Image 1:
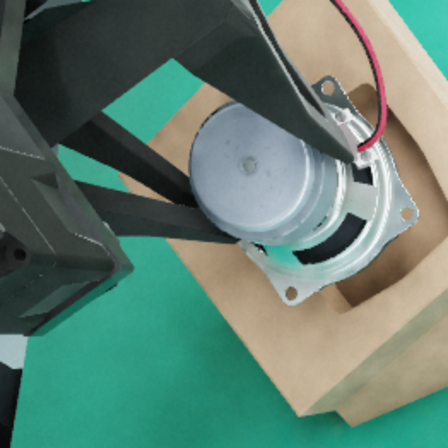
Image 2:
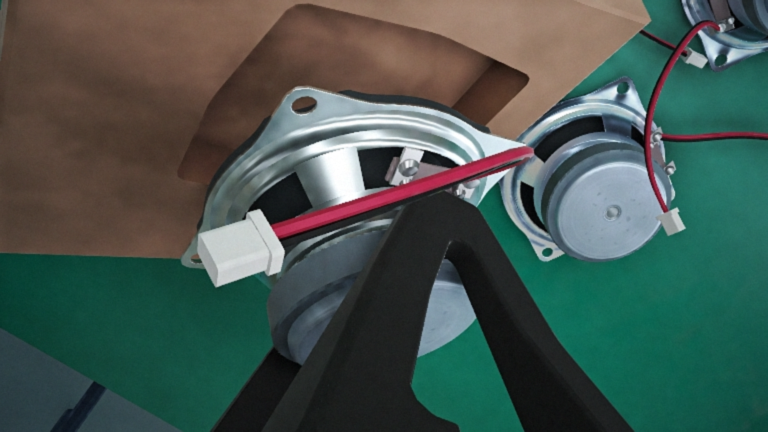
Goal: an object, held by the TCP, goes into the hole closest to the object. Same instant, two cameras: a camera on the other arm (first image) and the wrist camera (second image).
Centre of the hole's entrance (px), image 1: (353, 201)
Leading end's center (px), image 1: (314, 194)
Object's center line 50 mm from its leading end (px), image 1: (215, 151)
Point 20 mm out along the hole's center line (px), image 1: (318, 192)
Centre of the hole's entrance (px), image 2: (350, 128)
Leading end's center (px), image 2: (350, 195)
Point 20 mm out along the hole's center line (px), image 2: (365, 200)
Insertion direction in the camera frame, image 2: [-0.20, -0.88, 0.43]
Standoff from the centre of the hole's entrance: 17.4 mm
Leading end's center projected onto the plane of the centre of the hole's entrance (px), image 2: (337, 134)
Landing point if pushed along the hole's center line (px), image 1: (344, 201)
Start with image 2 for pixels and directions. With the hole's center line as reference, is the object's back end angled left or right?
Right
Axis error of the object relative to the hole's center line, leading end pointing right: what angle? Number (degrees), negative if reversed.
-3
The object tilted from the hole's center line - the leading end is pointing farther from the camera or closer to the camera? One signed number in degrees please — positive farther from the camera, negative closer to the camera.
6
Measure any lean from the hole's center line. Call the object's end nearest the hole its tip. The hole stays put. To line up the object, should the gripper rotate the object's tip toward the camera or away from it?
Rotate the tip 6° toward the camera.
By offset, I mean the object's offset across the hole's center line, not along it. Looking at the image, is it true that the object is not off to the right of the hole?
Yes
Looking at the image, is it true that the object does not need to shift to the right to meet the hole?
No
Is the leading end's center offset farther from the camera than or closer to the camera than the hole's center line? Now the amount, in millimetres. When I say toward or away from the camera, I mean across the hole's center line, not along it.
Farther, 1.1 mm
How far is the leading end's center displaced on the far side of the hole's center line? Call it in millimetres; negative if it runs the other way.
1.1
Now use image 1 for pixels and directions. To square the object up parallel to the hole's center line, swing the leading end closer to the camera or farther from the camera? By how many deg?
Closer, 4°
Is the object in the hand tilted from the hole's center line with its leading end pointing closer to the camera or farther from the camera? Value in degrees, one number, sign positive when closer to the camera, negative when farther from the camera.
-4
